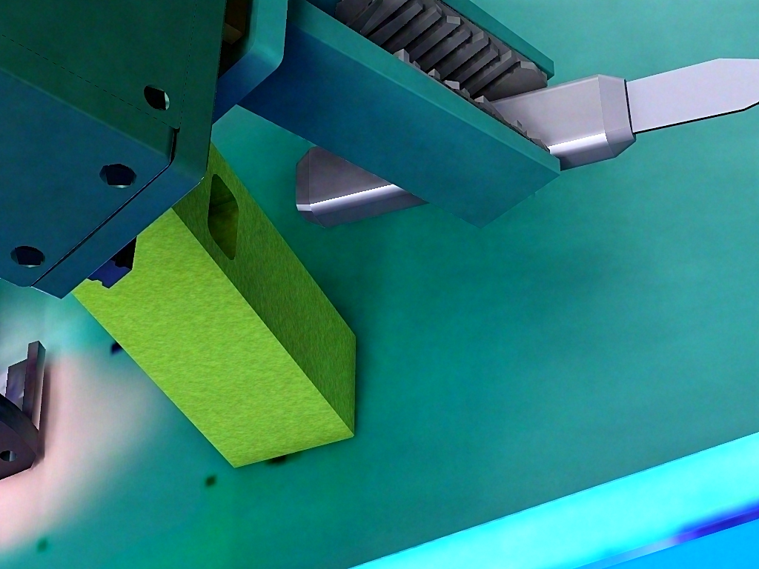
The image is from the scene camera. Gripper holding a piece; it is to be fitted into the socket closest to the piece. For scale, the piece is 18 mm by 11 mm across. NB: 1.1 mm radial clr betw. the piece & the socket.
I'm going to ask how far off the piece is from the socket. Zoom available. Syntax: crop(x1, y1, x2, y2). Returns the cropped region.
crop(140, 60, 430, 350)
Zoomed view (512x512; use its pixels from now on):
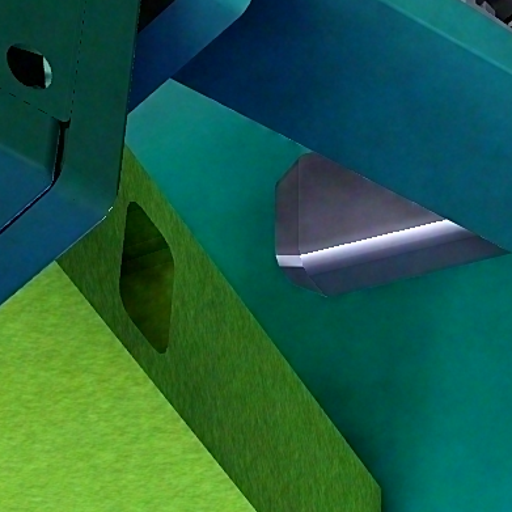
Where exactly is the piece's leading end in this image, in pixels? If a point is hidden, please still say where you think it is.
[287, 233]
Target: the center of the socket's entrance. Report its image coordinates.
[147, 277]
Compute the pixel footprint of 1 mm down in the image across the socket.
7.6
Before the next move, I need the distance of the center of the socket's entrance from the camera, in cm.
36.5 cm
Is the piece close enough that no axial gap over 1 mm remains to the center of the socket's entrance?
no
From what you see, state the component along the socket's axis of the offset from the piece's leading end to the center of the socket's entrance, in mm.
22.0 mm
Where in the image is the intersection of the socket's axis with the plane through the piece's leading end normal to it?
[296, 229]
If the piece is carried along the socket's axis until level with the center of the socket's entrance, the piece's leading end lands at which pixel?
[137, 281]
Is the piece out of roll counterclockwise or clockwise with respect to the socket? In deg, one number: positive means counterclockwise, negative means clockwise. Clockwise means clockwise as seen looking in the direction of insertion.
10
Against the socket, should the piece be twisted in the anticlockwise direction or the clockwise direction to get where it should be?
clockwise
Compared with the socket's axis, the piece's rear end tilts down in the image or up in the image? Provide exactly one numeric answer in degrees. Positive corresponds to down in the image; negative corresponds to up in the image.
3
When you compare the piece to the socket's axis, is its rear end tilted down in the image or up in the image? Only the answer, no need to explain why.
down
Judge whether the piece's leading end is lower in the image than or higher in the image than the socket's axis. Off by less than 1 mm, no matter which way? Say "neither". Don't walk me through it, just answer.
neither
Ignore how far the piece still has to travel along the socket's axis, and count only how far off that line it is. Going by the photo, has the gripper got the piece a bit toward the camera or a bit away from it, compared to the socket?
A bit toward the camera, 3.7 mm.
